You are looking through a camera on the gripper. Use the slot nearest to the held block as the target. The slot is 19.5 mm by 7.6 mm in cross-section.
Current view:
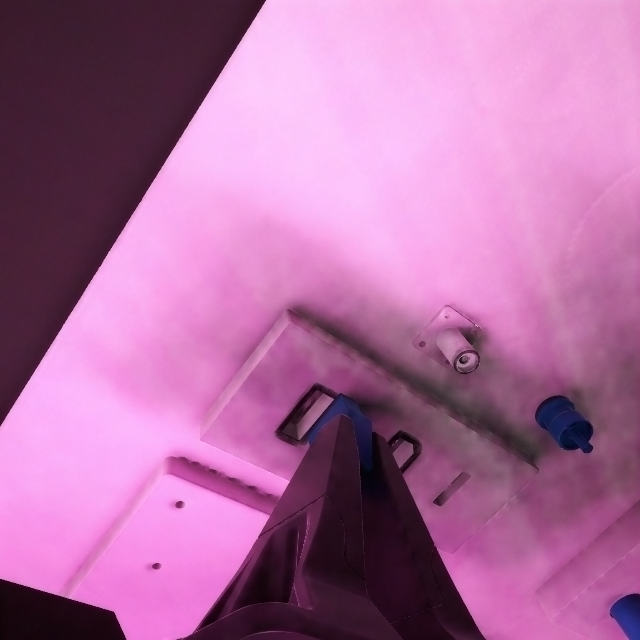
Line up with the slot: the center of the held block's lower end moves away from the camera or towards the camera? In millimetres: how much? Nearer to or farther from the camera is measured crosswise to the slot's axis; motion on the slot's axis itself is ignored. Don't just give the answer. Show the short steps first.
Leading end at (331, 418), slot at (307, 416)
Gap along the axis ≈ 1.2 mm
Pushed straight in, it lands at (330, 415)
Its miss has a component of 5.6 px away from the camera
Scale that way ≈ 2.5 px/mm
Offset = 5.6 / 2.5 = 2.2 mm
=> 2.2 mm towards
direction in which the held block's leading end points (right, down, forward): [-0.17, -0.42, 0.89]
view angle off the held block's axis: 37 degrees
